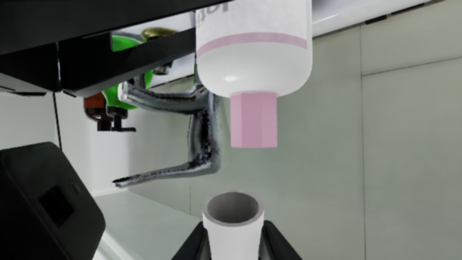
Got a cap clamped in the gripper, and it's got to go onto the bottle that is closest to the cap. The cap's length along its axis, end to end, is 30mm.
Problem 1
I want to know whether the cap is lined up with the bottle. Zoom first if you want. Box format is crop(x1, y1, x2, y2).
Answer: crop(130, 70, 320, 260)
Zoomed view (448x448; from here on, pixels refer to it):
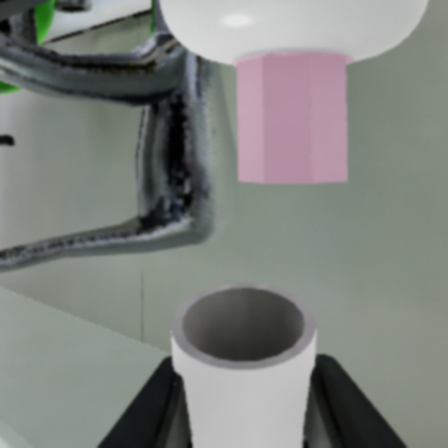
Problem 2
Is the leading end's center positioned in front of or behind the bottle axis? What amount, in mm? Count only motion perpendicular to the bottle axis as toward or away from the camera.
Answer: Hard to tell from this view: somewhere between 3.0 mm in front and 12.0 mm behind. A closer look or another angle would help.
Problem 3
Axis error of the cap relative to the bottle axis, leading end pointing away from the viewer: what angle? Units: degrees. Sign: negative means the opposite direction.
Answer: -17
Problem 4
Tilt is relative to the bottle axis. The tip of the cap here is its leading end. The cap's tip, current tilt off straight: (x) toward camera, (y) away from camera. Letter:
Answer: x
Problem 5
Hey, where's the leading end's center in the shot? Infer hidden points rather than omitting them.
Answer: (243,320)
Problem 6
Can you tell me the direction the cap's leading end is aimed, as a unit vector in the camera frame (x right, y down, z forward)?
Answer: [-0.01, -0.96, -0.28]
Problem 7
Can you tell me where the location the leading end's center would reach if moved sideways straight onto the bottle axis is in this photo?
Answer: (296,319)
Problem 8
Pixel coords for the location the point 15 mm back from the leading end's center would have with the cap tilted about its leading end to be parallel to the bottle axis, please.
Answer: (244,413)
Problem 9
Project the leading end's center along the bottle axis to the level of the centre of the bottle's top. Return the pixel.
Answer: (241,180)
